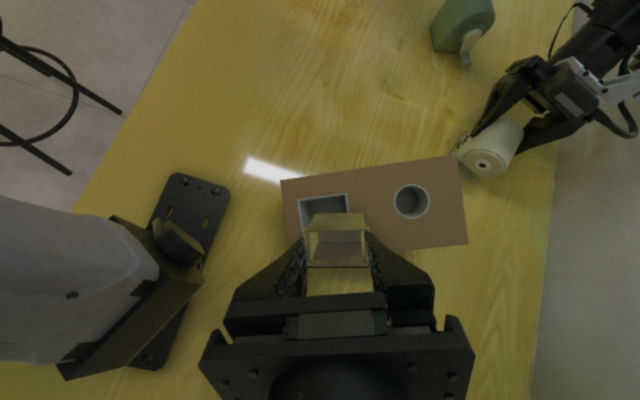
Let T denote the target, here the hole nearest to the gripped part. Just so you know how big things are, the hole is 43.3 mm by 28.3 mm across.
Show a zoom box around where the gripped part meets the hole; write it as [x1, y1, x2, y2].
[260, 150, 420, 310]
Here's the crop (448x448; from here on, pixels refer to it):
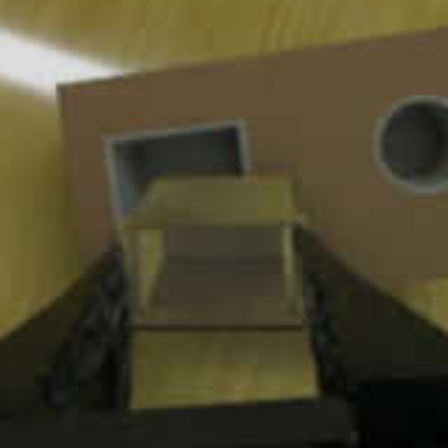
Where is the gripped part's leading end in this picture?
[223, 217]
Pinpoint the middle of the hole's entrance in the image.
[179, 175]
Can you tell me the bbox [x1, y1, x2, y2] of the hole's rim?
[111, 125, 249, 224]
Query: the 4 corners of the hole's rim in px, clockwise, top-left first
[111, 142], [237, 125], [249, 209], [122, 224]
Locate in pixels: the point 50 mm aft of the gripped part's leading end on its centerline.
[215, 269]
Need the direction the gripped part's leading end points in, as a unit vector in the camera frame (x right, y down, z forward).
[0.12, -0.17, 0.98]
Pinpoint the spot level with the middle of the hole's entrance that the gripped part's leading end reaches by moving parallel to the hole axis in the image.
[224, 215]
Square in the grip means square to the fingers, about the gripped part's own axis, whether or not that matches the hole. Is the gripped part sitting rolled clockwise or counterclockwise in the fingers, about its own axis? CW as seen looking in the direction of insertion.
clockwise
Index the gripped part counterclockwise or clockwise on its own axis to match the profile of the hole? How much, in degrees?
counterclockwise, 6 degrees
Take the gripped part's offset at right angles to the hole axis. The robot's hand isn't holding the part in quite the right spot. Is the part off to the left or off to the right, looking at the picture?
It's off to the right.
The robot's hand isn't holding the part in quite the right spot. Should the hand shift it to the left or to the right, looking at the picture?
It should shift it to the left.
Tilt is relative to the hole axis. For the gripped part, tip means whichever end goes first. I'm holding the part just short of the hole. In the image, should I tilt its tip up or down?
Down
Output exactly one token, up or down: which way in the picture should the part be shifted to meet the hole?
up
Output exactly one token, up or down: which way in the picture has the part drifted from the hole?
down
